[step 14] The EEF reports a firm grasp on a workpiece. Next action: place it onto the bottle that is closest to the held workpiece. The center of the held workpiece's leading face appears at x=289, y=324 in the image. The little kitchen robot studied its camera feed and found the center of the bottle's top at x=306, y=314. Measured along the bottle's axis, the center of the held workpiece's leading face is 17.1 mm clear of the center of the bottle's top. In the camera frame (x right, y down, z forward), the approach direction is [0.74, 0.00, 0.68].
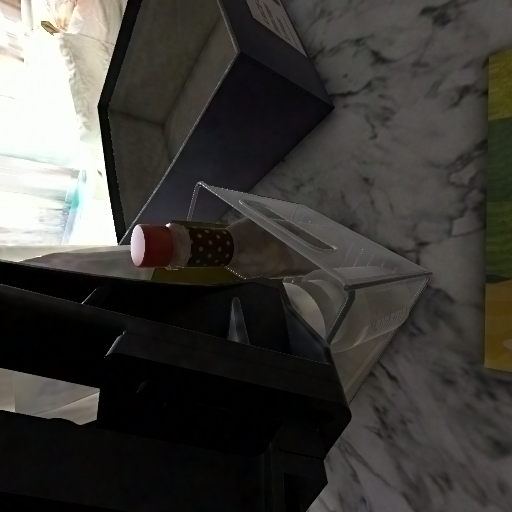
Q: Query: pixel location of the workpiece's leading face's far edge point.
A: x=261, y=330

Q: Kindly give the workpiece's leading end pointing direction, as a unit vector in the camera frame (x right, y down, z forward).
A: [0.71, -0.06, 0.70]

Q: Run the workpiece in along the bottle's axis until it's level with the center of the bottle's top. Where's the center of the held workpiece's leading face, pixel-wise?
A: x=308, y=319

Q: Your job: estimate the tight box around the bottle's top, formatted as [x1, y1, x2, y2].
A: [281, 281, 336, 348]

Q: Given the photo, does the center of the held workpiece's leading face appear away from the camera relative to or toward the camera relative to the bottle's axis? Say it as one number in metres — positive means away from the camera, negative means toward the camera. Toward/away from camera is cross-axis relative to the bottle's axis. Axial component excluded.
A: 0.000

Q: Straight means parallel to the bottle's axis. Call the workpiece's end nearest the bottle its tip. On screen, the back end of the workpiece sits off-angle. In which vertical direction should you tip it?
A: Up

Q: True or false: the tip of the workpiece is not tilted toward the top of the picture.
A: False
